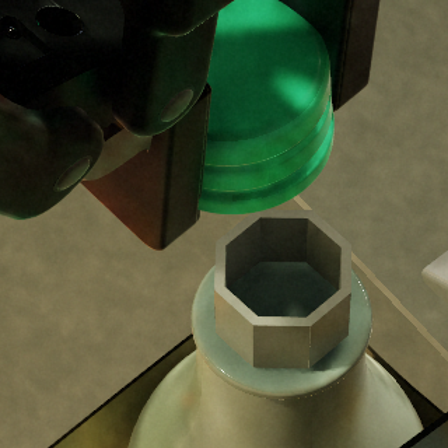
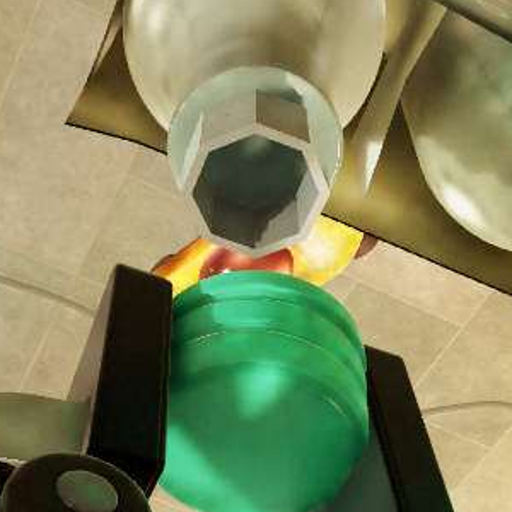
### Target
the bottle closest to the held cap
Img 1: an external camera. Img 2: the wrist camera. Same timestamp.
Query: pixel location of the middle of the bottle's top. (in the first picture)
(283, 266)
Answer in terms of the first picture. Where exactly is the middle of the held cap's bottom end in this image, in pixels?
(236, 138)
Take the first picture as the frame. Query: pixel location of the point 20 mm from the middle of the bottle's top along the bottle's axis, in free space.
(285, 188)
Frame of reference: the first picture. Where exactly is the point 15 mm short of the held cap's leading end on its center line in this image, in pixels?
(229, 65)
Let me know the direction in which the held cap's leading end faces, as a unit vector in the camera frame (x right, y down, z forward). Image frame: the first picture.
[0.10, 0.56, 0.82]
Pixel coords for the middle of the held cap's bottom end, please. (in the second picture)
(255, 355)
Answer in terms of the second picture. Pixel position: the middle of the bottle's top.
(254, 193)
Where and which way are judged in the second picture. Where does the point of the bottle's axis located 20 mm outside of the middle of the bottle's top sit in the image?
(255, 270)
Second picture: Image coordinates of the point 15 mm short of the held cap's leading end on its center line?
(250, 447)
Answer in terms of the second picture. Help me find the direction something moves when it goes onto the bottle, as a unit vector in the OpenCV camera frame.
[0.02, -0.61, 0.80]
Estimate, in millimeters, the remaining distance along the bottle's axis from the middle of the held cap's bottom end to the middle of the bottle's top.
27.8 mm
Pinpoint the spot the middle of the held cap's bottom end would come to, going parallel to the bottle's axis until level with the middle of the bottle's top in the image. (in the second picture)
(254, 238)
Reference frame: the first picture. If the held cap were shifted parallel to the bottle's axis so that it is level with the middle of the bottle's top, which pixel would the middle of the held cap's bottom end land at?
(237, 249)
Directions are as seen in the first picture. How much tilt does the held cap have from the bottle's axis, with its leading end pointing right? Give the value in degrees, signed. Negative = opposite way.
+3.3
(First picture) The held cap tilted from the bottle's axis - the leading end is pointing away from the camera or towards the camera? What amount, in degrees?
Towards, 4.1°
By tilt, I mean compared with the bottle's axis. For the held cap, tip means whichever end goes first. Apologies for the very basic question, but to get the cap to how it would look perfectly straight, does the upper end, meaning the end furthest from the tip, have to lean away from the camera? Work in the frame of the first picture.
No
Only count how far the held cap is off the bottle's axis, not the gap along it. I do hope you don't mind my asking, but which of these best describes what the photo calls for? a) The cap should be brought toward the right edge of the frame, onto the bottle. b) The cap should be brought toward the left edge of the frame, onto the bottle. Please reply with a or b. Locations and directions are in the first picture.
a
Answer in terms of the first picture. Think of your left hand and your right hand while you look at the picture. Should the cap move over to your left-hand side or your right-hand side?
It should move over to the right-hand side.
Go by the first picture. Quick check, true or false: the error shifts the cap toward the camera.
False
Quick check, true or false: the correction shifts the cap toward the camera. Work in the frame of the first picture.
True
